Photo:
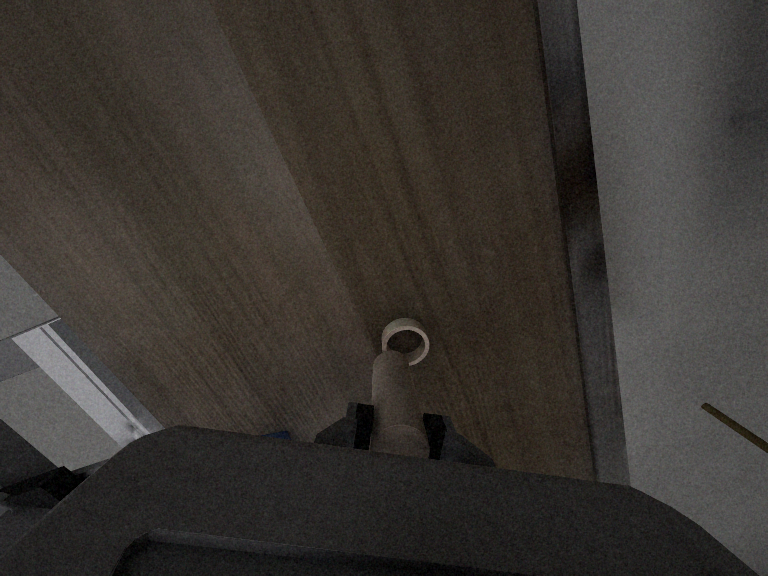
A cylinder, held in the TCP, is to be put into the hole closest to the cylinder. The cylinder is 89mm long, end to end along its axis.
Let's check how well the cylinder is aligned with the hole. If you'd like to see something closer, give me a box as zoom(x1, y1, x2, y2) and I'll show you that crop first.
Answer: zoom(280, 260, 550, 530)
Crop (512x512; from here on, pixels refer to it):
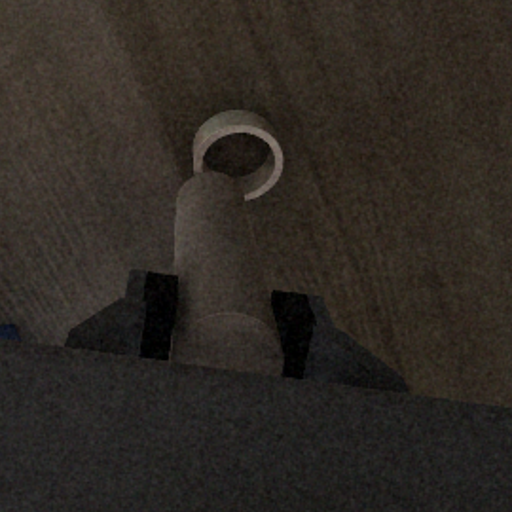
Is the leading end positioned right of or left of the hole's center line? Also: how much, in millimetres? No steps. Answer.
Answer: Left, 14.5 mm
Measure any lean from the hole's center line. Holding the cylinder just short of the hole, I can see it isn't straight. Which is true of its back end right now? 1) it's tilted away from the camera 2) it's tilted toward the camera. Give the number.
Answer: 2
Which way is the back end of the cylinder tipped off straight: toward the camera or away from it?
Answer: The back end is tipped toward the camera.
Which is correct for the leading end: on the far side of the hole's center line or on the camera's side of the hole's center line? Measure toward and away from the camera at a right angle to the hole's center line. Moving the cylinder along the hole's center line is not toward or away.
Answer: Far side
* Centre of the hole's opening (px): [238, 164]
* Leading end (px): [210, 202]
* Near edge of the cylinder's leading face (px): [205, 170]
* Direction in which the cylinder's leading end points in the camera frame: [-0.02, -0.19, 0.98]
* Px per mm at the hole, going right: 2.2
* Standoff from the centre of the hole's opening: 12.9 mm
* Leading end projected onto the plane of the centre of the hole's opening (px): [208, 184]
